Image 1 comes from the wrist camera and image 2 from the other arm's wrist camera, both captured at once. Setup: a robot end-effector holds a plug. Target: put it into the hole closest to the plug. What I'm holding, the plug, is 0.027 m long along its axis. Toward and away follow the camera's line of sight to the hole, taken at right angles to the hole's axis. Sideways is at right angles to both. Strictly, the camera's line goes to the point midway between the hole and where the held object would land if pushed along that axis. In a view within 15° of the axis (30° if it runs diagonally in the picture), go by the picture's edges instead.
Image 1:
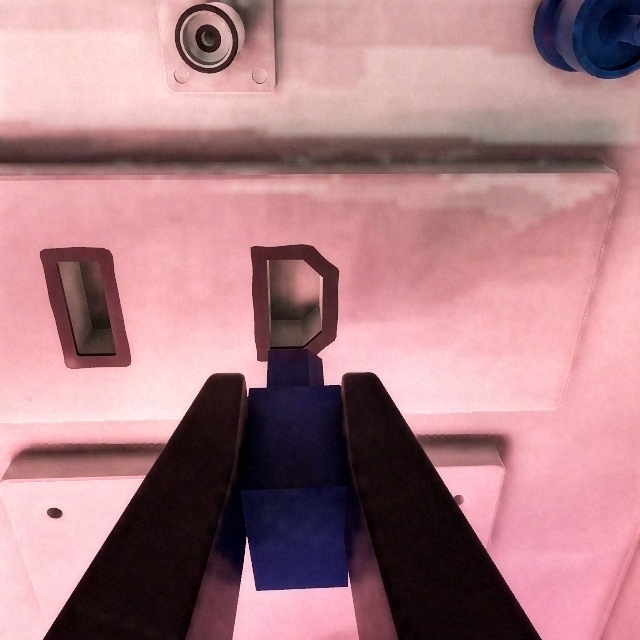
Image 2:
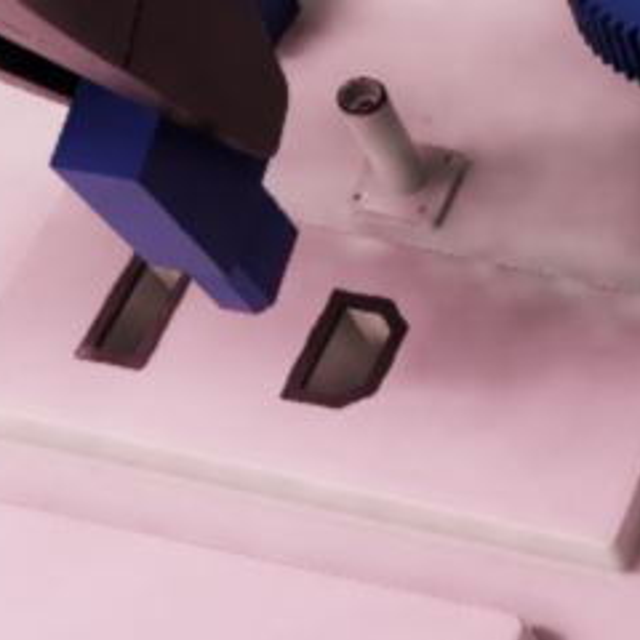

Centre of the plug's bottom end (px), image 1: (297, 390)
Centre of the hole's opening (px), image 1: (295, 306)
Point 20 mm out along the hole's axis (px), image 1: (297, 367)
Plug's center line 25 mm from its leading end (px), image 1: (298, 532)
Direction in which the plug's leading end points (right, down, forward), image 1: [-0.04, -0.60, 0.80]
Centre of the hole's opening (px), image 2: (349, 350)
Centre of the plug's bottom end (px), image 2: (261, 264)
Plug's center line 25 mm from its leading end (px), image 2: (127, 113)
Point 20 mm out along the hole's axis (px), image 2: (274, 243)
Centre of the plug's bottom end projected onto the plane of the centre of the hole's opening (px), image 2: (338, 371)
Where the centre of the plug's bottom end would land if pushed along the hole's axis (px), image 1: (295, 326)
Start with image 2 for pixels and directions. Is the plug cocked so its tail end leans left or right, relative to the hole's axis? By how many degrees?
Left, 6 degrees
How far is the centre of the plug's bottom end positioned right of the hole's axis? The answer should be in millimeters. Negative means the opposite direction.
-3
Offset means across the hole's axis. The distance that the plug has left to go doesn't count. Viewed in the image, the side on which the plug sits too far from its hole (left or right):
Left
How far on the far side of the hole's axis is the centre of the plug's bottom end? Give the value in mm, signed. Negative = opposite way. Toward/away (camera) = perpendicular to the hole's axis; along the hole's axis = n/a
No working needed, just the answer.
-3
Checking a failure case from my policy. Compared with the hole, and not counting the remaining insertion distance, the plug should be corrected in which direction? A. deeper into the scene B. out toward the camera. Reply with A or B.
A
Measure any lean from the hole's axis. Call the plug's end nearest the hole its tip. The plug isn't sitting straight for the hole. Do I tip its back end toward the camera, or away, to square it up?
Away
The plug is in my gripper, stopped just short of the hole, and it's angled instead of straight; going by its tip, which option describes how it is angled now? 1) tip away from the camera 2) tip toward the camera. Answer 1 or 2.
1
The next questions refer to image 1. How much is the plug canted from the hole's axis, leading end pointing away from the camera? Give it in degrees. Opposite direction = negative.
-7
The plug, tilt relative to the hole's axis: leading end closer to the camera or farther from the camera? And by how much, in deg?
Closer, 7 degrees
